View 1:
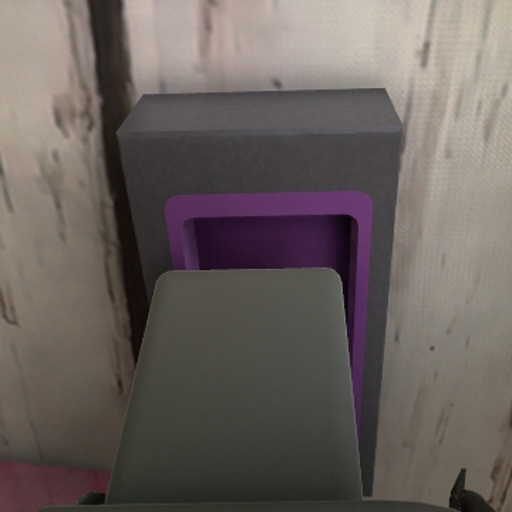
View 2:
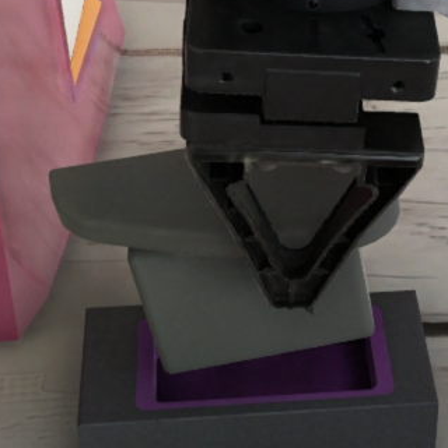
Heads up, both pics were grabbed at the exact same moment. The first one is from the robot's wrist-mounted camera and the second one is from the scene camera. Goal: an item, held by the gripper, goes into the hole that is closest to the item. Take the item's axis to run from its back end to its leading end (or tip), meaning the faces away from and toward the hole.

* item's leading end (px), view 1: (258,374)
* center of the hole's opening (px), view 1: (275,347)
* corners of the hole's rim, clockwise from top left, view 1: (178,217), (359,213), (348,446), (211,448)
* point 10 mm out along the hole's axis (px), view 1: (274,375)
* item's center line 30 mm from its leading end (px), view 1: (253,504)
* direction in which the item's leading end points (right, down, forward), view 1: [0.00, -0.67, 0.74]
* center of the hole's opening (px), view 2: (263,355)
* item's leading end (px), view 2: (268,322)
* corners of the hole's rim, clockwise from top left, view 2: (154,322), (365,310), (378,389), (152,403)
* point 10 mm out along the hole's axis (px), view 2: (263,333)
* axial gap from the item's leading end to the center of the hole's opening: 11.6 mm
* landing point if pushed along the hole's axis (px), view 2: (268,347)
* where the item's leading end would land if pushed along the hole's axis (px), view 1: (261,341)

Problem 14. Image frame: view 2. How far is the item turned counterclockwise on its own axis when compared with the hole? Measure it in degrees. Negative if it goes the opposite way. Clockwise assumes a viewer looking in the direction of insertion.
0

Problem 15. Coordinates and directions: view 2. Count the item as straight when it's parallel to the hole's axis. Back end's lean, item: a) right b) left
b

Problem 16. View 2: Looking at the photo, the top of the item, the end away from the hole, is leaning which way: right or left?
left

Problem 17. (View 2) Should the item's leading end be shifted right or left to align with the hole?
left

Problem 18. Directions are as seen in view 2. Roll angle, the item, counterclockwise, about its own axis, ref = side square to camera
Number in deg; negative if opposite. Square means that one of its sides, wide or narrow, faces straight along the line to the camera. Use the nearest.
-7

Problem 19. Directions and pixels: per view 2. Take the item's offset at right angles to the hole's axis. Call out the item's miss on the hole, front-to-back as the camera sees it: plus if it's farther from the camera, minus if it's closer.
+3.4 mm

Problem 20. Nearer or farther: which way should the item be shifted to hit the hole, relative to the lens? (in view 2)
Nearer
